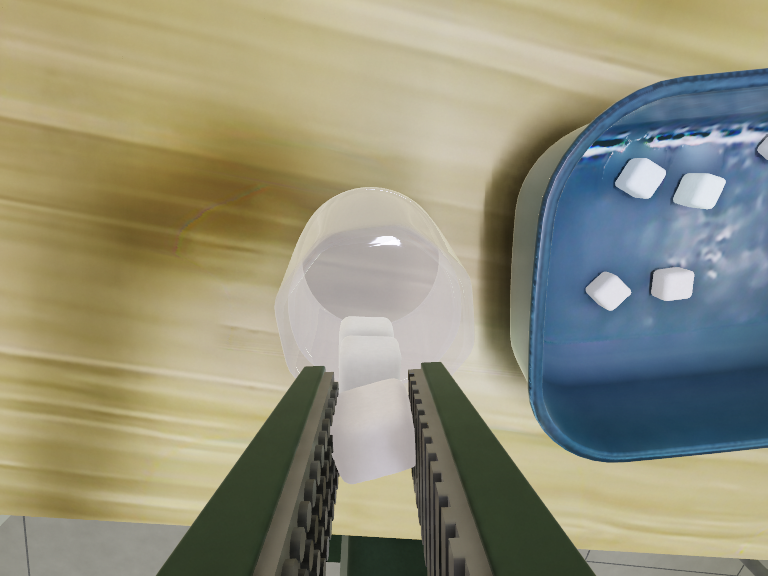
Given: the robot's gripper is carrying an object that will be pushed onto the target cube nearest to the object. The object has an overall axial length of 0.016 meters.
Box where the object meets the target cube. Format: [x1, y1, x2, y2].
[280, 300, 460, 480]
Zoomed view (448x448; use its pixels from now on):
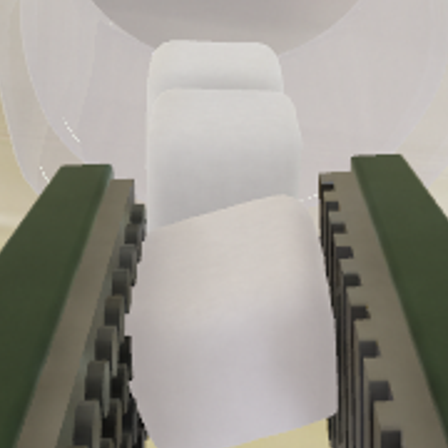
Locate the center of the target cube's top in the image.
[223, 204]
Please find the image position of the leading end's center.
[233, 261]
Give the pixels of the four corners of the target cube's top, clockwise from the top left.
[153, 135], [301, 140], [290, 268], [149, 265]
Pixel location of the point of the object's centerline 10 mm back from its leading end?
[234, 332]
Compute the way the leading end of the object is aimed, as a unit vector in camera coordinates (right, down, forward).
[-0.03, -0.27, 0.96]
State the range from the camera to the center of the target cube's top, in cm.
10.2 cm
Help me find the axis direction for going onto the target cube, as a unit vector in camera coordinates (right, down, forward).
[-0.05, -0.30, 0.95]
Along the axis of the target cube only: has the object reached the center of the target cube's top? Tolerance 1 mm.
No
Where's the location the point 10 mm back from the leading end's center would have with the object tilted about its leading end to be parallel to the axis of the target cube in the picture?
[237, 334]
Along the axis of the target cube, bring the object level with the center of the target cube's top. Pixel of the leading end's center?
[230, 185]
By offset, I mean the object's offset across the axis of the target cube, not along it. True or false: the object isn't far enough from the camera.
True
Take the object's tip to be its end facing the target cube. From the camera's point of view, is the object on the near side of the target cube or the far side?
The near side.
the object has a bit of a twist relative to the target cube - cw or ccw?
ccw
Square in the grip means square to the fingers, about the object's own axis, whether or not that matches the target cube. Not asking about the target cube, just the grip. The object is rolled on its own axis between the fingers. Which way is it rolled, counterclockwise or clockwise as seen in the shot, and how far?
Counterclockwise, 15°
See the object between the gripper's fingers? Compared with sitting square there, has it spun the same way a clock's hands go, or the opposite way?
It has spun the opposite way to a clock's hands, by 15°.
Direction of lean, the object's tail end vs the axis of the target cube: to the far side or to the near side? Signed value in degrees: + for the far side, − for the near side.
-1
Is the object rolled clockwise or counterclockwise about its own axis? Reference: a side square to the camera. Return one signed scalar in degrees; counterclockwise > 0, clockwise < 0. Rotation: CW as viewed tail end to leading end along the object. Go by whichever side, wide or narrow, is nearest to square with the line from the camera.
+17
